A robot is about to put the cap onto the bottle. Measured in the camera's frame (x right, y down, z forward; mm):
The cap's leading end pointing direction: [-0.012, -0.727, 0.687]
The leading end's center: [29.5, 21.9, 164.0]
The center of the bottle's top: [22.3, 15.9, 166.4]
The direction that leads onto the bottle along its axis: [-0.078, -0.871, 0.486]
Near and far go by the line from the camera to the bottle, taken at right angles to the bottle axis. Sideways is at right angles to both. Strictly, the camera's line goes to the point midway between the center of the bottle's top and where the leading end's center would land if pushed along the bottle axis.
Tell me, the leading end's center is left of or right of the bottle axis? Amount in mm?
Right, 6.3 mm
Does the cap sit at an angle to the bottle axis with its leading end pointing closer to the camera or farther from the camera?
Farther
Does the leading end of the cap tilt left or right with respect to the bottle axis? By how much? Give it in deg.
Right, 1°
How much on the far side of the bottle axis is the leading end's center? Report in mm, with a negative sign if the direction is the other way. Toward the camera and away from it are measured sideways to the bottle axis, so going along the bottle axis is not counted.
2.2
